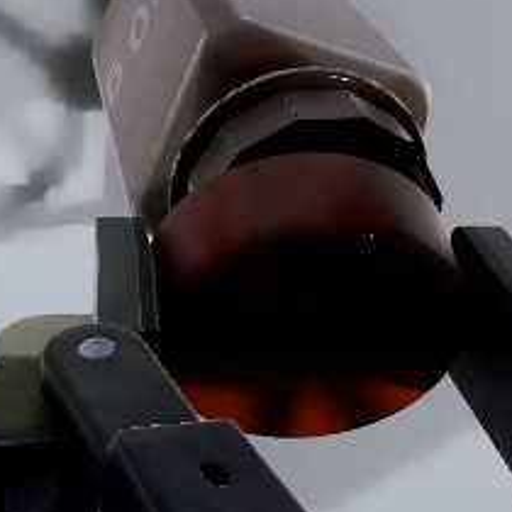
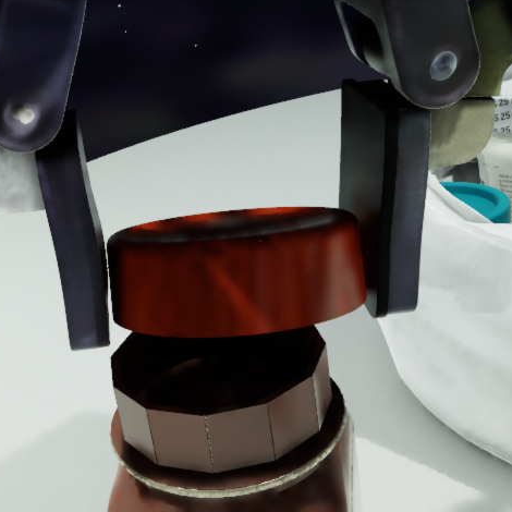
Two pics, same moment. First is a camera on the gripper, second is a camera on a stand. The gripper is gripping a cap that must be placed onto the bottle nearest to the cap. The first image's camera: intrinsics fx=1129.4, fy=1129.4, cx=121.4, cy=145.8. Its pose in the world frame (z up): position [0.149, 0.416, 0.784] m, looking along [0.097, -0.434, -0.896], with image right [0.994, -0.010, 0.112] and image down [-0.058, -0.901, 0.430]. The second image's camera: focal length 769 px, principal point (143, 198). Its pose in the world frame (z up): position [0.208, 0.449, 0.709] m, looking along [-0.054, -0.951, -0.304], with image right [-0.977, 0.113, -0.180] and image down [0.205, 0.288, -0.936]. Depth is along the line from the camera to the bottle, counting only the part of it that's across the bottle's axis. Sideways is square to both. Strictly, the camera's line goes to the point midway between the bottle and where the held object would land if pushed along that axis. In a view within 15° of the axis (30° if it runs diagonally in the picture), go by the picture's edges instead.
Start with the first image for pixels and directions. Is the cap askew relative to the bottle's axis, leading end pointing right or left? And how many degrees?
11° right

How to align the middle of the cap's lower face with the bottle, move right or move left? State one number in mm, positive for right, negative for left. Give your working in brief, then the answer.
Leading end at (295, 268), bottle at (320, 231)
Gap along the axis ≈ 6.6 mm
Pushed straight on, it lands at (284, 245)
Its miss has a component of 39.1 px left
Scale that way ≈ 6.69 px/mm
Offset = 39.1 / 6.69 = 5.8 mm
Answer: 5.8

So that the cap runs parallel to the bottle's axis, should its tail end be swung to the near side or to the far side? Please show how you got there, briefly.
Leading end at (295, 268)
10 mm back along its center line: (304, 319)
If it were straight, that would be at (313, 306)
The difference has a component of 8.7 px to the far side
At about 5.88 px/mm, that's 8.7 / 5.88 = 1.5 mm
Its tail end leans asin(1.5 / 10) = 9° that way, so its leading end points to the near side
Answer: Near side

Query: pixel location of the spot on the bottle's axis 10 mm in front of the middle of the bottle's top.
(339, 266)

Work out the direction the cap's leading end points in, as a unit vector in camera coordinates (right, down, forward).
[-0.01, -0.62, 0.79]

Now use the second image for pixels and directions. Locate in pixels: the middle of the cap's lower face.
(237, 304)

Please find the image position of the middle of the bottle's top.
(214, 349)

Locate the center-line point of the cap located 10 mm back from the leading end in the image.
(231, 248)

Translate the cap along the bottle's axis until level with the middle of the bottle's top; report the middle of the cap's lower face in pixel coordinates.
(242, 337)

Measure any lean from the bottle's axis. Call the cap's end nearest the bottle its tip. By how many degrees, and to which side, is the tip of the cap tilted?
4° to the left

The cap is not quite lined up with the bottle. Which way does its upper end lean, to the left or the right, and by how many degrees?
To the right, 4°
